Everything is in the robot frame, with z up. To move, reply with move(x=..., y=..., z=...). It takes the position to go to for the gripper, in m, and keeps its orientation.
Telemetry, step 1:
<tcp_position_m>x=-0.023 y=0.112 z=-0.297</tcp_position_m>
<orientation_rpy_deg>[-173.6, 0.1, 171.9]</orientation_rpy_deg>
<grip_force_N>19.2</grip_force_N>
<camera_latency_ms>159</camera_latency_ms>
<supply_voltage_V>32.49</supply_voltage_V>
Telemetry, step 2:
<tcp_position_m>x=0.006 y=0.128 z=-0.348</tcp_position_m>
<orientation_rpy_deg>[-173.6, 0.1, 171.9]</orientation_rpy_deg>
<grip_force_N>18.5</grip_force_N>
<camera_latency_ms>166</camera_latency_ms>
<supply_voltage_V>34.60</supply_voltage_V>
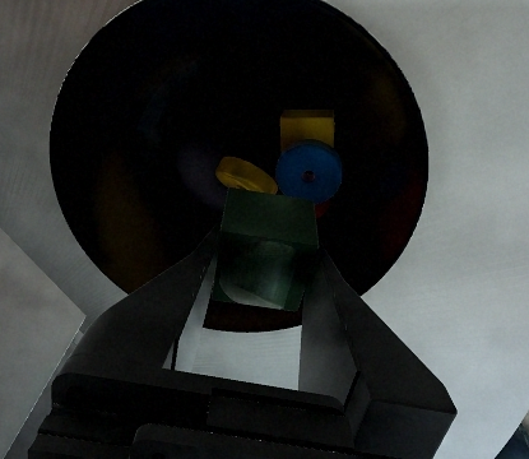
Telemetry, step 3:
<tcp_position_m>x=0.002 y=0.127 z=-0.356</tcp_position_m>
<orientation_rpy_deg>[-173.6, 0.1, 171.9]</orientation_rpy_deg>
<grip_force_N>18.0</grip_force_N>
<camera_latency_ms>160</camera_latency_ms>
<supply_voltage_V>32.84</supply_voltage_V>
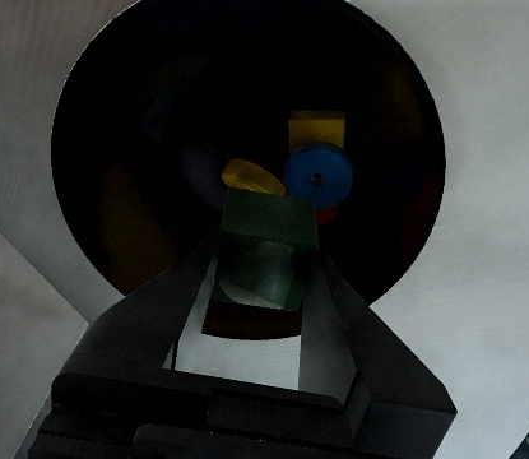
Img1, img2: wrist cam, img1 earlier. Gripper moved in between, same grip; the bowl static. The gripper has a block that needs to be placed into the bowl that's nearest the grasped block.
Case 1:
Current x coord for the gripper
0.002 m

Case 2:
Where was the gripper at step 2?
x=0.006 y=0.128 z=-0.348
